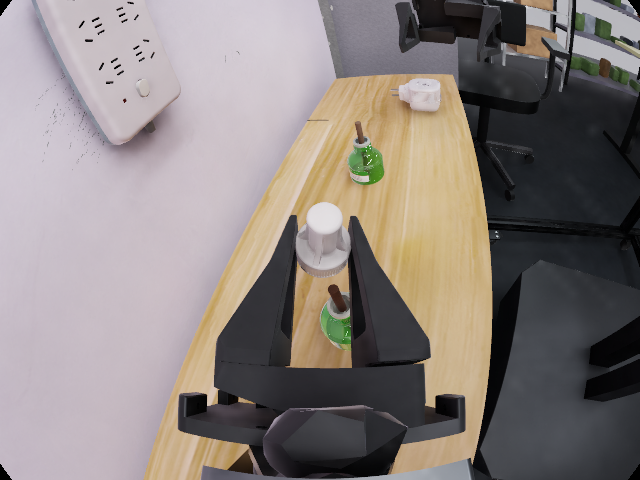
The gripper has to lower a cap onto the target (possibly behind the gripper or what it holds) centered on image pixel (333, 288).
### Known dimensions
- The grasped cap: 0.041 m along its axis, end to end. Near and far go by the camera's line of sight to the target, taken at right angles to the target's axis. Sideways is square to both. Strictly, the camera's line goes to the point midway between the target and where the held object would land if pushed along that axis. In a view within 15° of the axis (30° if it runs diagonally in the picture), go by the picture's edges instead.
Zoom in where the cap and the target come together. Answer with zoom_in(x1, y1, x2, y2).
zoom_in(260, 200, 370, 310)
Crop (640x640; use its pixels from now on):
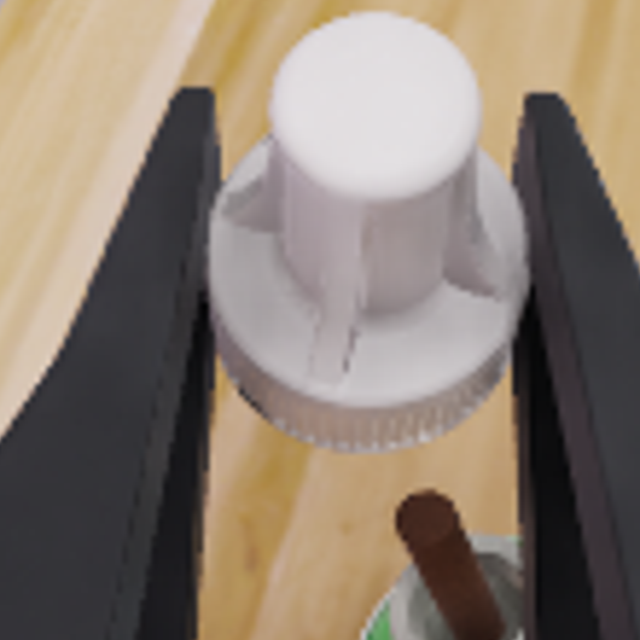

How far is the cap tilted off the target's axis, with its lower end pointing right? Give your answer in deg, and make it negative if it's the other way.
-9

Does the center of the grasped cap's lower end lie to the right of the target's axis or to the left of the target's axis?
Right

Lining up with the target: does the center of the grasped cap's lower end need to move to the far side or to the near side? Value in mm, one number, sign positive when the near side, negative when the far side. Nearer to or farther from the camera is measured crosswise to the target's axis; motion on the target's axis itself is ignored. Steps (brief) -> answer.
Lower end at (364, 304), target at (424, 516)
Gap along the axis ≈ 36.2 mm
Pushed straight on, it lands at (443, 479)
Its miss has a component of 25.7 px to the far side
Scale that way ≈ 7.67 px/mm
Offset = 25.7 / 7.67 = 3.4 mm
Final answer: 3.4

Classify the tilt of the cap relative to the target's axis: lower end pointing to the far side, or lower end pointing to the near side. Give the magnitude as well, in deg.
18° to the far side
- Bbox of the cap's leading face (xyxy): [209, 164, 520, 454]
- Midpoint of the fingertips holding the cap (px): (368, 123)
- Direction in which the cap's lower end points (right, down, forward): [-0.01, 0.40, 0.92]
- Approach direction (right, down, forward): [0.25, 0.59, 0.77]
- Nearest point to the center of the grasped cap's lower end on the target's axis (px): (341, 346)
